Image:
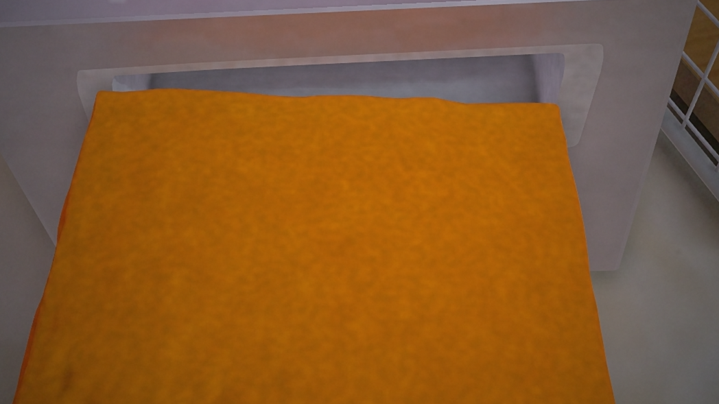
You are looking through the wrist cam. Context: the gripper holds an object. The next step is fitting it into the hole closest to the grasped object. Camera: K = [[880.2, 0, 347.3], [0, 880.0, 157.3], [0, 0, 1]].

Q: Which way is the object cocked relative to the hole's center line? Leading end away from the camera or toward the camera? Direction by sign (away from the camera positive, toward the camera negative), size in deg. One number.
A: 0

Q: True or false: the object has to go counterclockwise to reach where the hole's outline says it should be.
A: True.

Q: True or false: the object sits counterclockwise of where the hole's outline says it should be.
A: False.

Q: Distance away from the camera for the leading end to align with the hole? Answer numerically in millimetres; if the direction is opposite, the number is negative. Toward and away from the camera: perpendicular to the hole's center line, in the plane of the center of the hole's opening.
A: +3.1

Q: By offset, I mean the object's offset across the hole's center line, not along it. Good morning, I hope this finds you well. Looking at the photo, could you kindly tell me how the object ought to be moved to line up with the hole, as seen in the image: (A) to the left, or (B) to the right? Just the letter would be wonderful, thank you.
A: B

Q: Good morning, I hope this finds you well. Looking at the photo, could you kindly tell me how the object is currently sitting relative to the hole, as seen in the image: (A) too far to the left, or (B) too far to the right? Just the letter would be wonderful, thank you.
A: A
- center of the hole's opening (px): (334, 108)
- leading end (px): (321, 131)
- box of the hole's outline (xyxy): [100, 52, 565, 156]
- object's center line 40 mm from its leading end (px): (308, 376)
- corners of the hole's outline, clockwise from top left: (100, 72), (565, 52), (551, 141), (134, 156)
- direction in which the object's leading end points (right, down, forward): [0.02, -0.77, 0.64]
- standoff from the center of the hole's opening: 7.8 mm
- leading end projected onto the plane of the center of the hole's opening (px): (323, 94)
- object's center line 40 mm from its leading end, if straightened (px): (309, 377)
